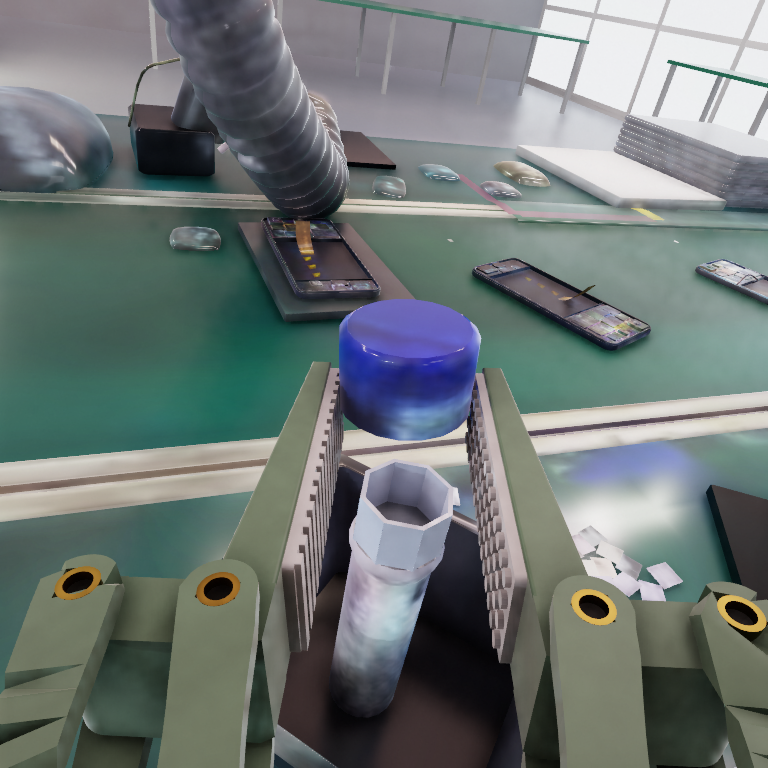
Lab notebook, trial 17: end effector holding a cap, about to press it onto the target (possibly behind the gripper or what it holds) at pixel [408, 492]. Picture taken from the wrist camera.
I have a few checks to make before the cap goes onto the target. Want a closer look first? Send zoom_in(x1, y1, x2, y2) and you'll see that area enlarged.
zoom_in(250, 240, 590, 580)
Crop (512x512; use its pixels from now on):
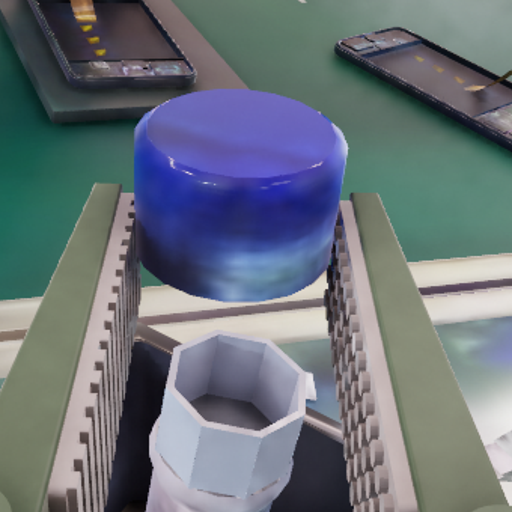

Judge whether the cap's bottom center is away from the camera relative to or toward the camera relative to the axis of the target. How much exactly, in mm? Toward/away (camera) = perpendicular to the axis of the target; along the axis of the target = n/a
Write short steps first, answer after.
Bottom at (232, 240), target at (237, 380)
Gap along the axis ≈ 33.0 mm
Pushed straight on, it lands at (203, 376)
Its miss has a component of 4.6 px toward the camera
Scale that way ≈ 3.63 px/mm
Offset = 4.6 / 3.63 = 1.3 mm
=> Toward, 1.3 mm

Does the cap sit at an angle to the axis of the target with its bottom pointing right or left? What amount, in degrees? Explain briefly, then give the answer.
Bottom at (232, 240)
20 mm back along its center line: (240, 138)
If it were straight, that would be at (253, 141)
The difference has a component of 13.1 px left
At about 6.23 px/mm, that's 13.1 / 6.23 = 2.1 mm
Its top leans asin(2.1 / 20) = 6° that way, so its bottom points right
=> Right, 6°

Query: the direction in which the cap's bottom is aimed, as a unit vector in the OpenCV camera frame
[-0.05, 0.84, 0.55]

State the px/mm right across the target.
5.2
